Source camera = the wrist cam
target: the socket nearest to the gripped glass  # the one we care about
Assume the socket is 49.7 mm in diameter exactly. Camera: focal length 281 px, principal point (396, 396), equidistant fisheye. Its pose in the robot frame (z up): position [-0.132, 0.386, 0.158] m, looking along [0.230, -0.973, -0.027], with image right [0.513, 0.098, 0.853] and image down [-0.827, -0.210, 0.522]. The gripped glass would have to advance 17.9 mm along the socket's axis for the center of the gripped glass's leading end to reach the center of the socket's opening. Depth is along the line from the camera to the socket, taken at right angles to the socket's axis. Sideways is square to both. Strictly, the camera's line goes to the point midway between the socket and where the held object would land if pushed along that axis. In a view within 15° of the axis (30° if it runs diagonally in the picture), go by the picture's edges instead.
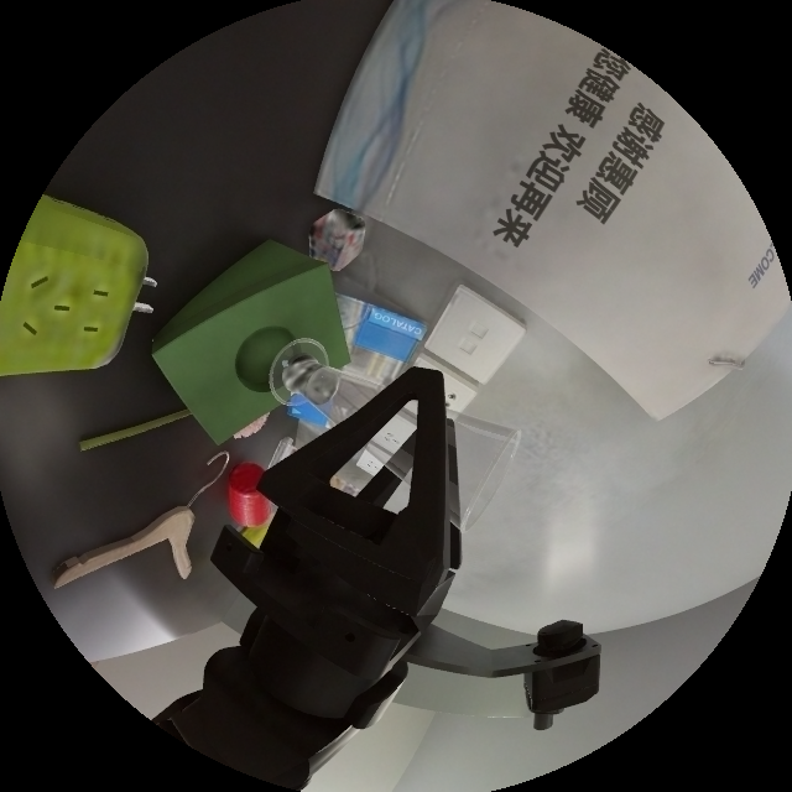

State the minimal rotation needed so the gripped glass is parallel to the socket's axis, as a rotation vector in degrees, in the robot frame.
[0, -8, 5]

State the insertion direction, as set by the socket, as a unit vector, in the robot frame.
[0.20, -0.52, -0.83]

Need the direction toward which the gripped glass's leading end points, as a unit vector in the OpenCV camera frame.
[-0.75, -0.36, 0.55]

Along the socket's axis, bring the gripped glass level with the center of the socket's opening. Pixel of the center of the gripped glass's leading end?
(289, 361)

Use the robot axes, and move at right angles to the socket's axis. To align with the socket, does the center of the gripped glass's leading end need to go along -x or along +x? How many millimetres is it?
-x, 8.5 mm

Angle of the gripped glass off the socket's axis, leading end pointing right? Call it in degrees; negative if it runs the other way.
-9

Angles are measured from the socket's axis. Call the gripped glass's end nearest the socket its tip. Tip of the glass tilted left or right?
Left

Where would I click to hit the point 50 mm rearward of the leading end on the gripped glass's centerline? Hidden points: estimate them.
(347, 400)

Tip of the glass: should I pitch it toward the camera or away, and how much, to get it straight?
Toward, 2°

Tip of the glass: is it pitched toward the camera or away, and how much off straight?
Away, 2°

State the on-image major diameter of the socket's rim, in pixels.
72 px

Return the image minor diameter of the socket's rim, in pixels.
60 px

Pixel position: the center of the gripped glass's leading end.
(300, 372)

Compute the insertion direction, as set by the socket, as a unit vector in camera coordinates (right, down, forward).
[-0.66, -0.49, 0.57]

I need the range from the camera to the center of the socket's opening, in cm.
19.9 cm

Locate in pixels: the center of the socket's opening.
(269, 360)

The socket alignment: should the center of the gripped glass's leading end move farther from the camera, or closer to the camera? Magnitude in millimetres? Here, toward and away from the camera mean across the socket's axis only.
Closer, 12.5 mm

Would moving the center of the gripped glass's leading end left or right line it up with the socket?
Left

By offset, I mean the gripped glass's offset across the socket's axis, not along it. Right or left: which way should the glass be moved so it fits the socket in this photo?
left

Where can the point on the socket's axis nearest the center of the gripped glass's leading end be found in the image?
(278, 371)

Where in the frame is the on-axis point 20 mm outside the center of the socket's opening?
(279, 373)
